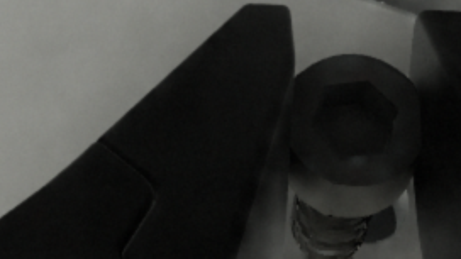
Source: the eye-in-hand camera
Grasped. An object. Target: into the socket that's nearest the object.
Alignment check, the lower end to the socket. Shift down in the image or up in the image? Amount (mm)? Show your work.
Lower end at (328, 225), socket at (366, 200)
Gap along the axis ≈ 8.0 mm
Pushed straight in, it lands at (325, 236)
Its miss has a component of 35.9 px down in the image
Scale that way ≈ 9.12 px/mm
Offset = 35.9 / 9.12 = 3.9 mm
So: 3.9 mm up

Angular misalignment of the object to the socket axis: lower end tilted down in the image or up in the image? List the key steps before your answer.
Lower end at (328, 225)
20 mm back along its center line: (345, 153)
If it were straight, that would be at (336, 189)
The difference has a component of 36.6 px up in the image
At about 11.14 px/mm, that's 36.6 / 11.14 = 3.3 mm
Its tail end leans asin(3.3 / 20) = 9° that way, so its lower end points down in the image
So: Down

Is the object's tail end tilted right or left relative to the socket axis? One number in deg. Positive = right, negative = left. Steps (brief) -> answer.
Lower end at (328, 225)
20 mm back along its center line: (345, 153)
If it were straight, that would be at (336, 189)
The difference has a component of 10.9 px right
At about 11.22 px/mm, that's 10.9 / 11.22 = 1.0 mm
Its tail end leans asin(1.0 / 20) = 3° that way, so its lower end points left
So: 3

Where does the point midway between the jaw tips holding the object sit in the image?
(334, 62)

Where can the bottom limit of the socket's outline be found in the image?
(368, 242)

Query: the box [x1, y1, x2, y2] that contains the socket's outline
[326, 160, 407, 242]

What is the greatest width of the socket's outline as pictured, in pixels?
82

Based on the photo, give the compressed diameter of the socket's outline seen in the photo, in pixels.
79

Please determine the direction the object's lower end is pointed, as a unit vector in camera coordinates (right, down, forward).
[-0.01, 0.51, 0.86]

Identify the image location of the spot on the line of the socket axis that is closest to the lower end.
(371, 187)
